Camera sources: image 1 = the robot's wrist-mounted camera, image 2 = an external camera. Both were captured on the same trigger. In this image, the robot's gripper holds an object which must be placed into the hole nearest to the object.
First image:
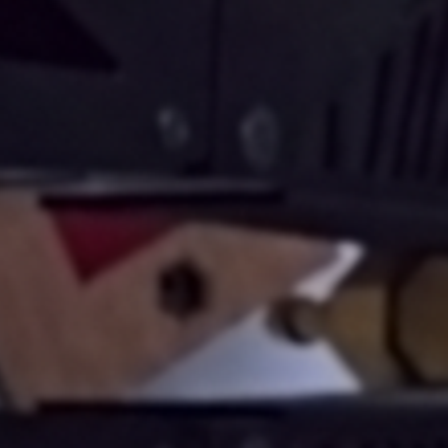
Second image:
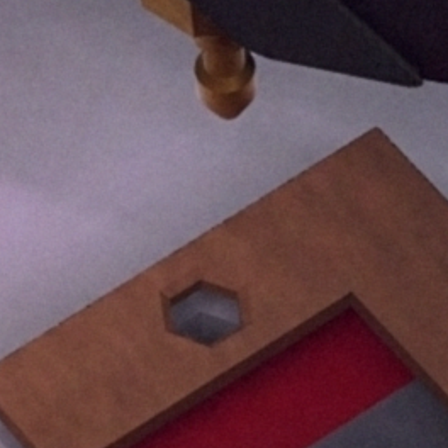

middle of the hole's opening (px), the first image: [184, 292]
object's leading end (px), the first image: [269, 321]
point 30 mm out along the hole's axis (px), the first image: [291, 296]
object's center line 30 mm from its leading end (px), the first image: [413, 319]
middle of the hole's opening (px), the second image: [205, 306]
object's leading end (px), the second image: [229, 110]
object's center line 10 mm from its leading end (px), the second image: [223, 54]
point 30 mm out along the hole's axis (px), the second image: [204, 137]
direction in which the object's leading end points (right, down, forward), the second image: [0.11, 0.55, 0.83]
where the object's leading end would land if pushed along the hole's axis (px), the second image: [228, 279]
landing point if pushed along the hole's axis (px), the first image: [164, 315]
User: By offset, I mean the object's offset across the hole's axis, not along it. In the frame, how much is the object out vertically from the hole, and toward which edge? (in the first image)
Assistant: 3.0 mm, toward the bottom edge
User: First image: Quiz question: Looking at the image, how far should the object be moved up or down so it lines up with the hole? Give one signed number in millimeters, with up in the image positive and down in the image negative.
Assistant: +3.0 mm
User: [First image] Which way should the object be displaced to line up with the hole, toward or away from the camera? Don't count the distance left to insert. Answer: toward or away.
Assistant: away
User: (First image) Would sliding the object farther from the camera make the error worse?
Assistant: No
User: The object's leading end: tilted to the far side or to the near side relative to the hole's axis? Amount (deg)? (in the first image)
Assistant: near side, 3.3°
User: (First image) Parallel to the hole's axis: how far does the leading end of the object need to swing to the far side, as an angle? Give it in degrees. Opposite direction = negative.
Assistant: 3.3
